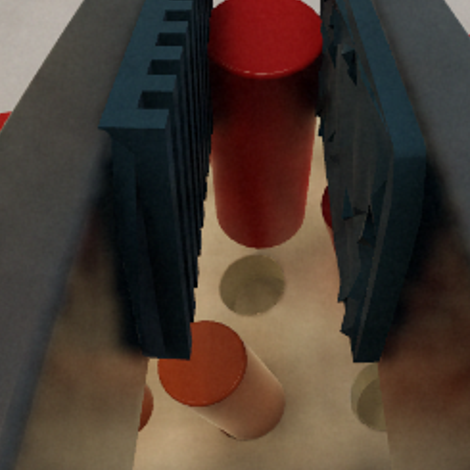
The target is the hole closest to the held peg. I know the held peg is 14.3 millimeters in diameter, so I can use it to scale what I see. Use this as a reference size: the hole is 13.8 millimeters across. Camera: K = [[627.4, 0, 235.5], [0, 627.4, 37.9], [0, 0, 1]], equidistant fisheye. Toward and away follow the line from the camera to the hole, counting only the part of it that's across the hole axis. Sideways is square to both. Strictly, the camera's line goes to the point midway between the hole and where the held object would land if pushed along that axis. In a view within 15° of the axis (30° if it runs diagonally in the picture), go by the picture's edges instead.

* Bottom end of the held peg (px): (260, 211)
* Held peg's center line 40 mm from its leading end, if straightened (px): (176, 37)
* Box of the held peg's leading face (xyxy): [216, 174, 304, 250]
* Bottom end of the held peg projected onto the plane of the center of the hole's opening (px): (298, 287)
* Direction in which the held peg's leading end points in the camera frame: [0.02, 0.72, 0.69]

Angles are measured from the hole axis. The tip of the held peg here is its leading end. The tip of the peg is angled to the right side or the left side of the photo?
It is angled to the left side.

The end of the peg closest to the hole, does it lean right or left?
It leans left.
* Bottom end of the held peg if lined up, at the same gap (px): (203, 208)
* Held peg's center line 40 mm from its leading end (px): (263, 30)
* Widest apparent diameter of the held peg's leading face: 89 px
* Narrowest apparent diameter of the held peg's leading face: 75 px
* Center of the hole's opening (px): (251, 283)
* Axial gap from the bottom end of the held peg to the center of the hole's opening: 32.2 mm

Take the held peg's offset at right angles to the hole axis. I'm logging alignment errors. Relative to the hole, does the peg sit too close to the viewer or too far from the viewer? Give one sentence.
It sits too close to the viewer.

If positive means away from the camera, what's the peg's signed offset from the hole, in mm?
-6.1 mm

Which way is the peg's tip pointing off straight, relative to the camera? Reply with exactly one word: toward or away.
away

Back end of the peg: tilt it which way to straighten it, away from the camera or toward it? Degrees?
Away from the camera, 6.8°
